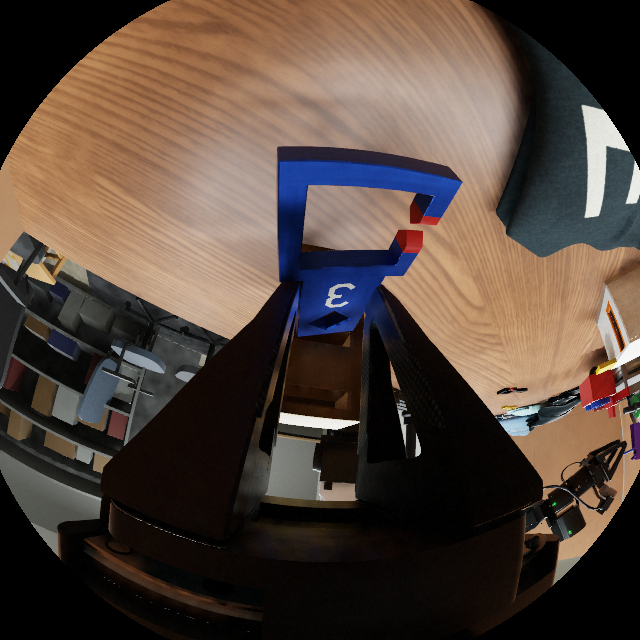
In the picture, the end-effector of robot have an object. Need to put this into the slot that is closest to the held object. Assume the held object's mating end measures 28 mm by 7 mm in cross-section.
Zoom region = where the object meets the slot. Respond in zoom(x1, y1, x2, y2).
zoom(200, 90, 490, 380)
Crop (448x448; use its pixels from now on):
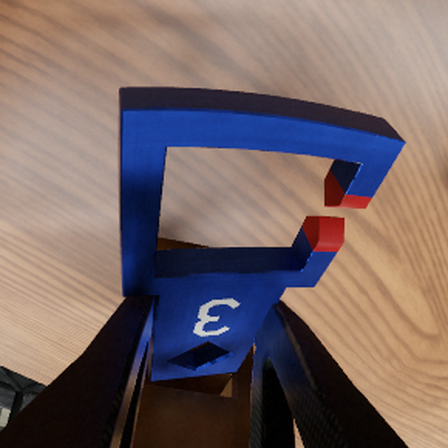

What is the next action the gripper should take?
Tilt the object's rear end 4° away from the viewer, pivoting on its leading end. Roll it 15° clockwise, as seen from its rear end. Shift the object 3.4 mm toward the viewer. Then slide it straight in.

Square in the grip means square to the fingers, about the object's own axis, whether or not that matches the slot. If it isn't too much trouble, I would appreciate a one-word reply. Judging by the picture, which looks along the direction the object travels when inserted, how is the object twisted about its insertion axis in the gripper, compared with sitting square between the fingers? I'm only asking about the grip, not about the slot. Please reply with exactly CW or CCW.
CCW

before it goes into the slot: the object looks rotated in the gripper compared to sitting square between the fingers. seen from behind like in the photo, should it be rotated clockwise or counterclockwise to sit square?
clockwise

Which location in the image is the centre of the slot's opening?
x=187, y=378

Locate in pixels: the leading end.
x=192, y=366

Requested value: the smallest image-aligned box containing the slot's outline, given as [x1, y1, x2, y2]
[140, 360, 232, 397]

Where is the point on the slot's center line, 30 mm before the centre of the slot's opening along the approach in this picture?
x=208, y=326

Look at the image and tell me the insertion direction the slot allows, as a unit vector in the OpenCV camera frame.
[-0.16, 0.48, 0.86]

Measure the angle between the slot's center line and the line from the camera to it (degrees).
28°

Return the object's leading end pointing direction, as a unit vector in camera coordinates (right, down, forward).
[-0.12, 0.43, 0.89]

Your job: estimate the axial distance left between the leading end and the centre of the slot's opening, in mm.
2.5 mm

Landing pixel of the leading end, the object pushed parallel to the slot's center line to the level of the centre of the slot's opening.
x=191, y=370

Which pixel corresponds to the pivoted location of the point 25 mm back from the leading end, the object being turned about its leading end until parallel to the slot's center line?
x=209, y=322

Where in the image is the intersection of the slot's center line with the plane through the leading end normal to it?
x=189, y=375
